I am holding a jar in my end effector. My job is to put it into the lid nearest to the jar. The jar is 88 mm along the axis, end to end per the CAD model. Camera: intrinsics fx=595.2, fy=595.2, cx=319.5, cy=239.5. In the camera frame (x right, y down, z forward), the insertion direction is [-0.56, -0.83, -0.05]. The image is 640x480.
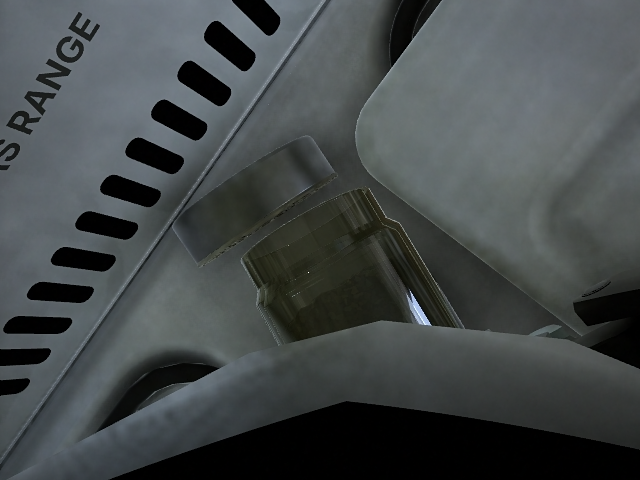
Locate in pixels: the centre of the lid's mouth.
[268, 221]
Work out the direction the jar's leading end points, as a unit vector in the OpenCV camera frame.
[-0.50, -0.86, 0.11]
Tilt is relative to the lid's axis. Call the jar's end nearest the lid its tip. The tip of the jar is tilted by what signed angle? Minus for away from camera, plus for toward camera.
-9°
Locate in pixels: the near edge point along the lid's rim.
[265, 221]
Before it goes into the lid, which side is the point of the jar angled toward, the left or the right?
It's angled toward the right.
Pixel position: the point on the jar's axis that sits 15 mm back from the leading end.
[332, 271]
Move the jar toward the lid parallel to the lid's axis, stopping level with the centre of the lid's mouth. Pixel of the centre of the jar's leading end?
[291, 205]
